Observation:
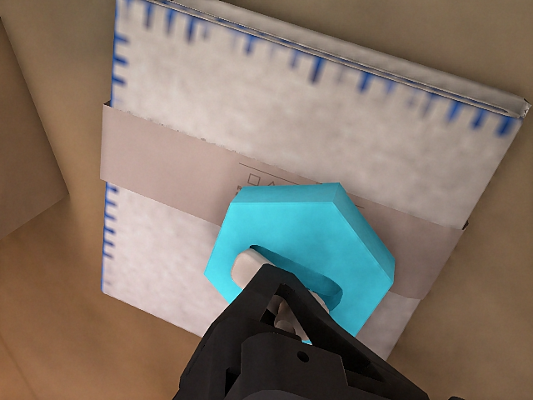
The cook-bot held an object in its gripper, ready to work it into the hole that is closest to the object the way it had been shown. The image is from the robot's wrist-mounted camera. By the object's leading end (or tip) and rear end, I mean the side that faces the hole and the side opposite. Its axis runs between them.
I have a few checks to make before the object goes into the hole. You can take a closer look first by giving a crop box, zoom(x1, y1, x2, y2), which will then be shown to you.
zoom(120, 130, 340, 350)
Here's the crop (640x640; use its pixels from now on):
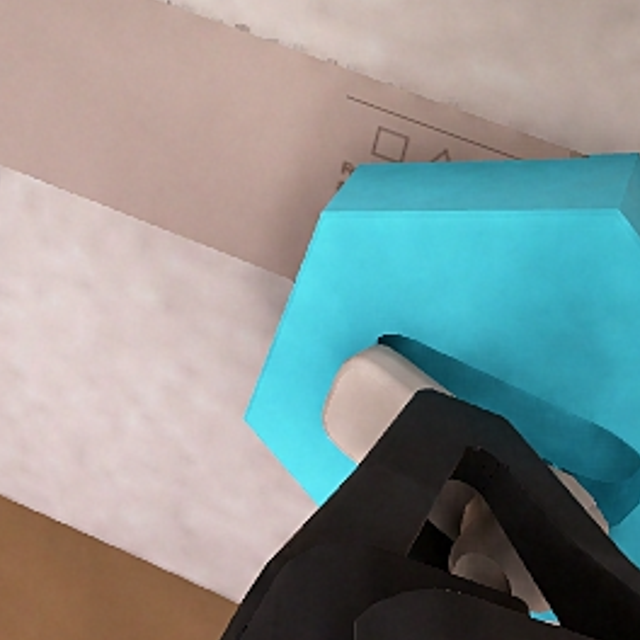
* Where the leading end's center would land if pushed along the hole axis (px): (489, 427)
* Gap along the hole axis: 8.6 mm
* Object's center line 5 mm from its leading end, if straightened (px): (466, 483)
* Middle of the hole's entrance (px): (498, 433)
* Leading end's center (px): (475, 462)
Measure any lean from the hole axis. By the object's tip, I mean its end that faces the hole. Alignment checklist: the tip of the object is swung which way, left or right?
right
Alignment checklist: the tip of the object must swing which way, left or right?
left
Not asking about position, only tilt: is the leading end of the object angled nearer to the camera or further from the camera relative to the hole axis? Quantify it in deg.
Further, 4.5 deg
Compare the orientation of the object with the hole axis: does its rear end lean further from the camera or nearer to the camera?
Nearer
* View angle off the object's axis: 40.6 deg
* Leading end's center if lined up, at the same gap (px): (484, 468)
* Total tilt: 19.1 deg
